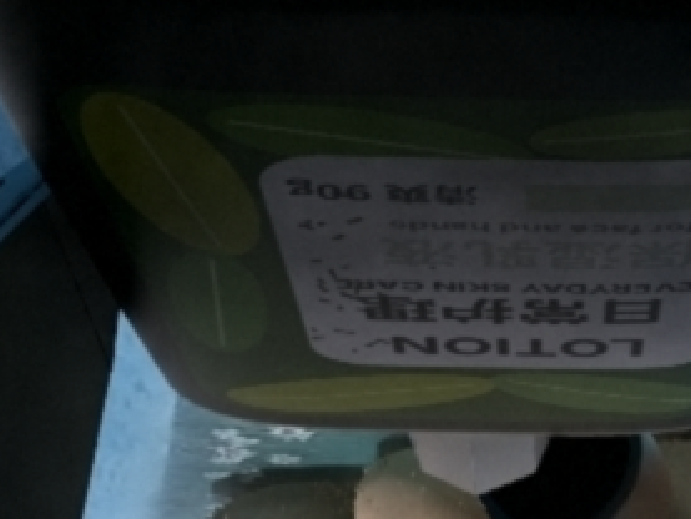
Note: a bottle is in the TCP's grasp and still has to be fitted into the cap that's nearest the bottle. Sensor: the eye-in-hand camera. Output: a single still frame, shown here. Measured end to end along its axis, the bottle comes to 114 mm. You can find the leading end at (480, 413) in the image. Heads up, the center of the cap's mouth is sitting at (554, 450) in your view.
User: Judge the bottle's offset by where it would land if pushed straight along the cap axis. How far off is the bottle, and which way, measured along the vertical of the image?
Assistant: 2.8 mm toward the bottom
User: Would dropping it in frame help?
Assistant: No
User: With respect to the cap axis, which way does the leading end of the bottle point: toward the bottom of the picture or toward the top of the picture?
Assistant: Down
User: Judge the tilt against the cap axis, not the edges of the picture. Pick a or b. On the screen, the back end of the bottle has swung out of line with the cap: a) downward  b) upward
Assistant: b
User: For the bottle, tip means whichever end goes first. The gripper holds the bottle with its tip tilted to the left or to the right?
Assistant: The tip is tilted to the left.
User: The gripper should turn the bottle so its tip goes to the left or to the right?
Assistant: So the tip goes to the right.
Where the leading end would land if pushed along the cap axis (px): (534, 475)
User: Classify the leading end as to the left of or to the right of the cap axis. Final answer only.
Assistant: Left
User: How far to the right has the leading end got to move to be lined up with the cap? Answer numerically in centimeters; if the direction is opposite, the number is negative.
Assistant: 0.24
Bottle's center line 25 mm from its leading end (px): (473, 333)
